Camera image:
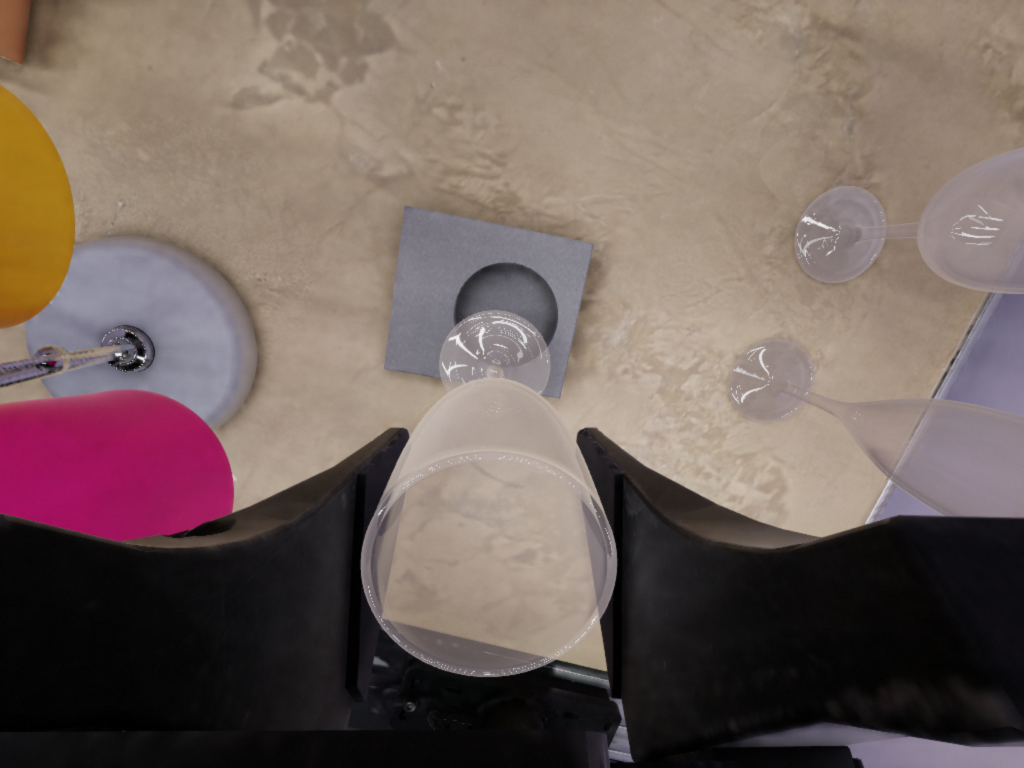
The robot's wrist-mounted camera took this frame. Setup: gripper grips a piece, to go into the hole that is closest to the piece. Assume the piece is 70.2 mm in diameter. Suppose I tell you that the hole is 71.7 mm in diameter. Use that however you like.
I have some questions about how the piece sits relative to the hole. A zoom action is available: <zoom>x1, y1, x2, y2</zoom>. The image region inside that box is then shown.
<zoom>320, 190, 780, 650</zoom>
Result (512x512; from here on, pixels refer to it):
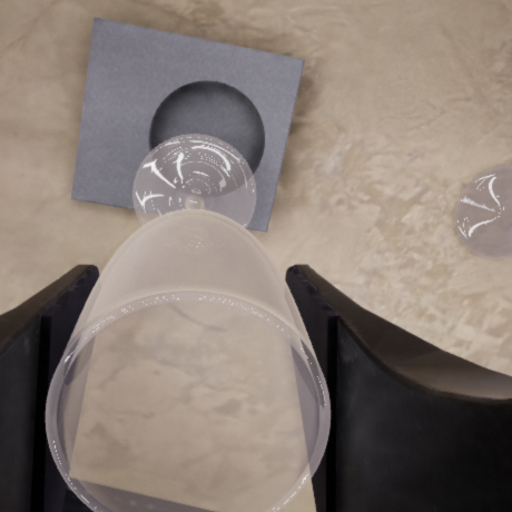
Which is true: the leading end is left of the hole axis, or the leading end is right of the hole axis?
Left
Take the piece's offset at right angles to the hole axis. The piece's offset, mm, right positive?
-8.2 mm
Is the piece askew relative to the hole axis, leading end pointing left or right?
Right
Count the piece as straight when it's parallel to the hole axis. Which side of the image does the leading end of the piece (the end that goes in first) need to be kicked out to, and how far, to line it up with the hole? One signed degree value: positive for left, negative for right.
2°
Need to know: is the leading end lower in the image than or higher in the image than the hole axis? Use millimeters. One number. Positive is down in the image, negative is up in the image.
27.8
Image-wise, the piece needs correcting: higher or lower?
Higher
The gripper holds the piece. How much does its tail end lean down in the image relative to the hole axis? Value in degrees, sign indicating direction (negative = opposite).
0
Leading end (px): [194, 195]
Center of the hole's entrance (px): [207, 140]
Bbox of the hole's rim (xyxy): [149, 81, 264, 197]
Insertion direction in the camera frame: [-0.05, -0.25, 0.97]
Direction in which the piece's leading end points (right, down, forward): [-0.02, -0.24, 0.97]
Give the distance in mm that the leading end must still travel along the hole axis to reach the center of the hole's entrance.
Hard to tell from nearly end-on: probably 3 to 37 mm. A look from the side would help.
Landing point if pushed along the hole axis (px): [194, 185]
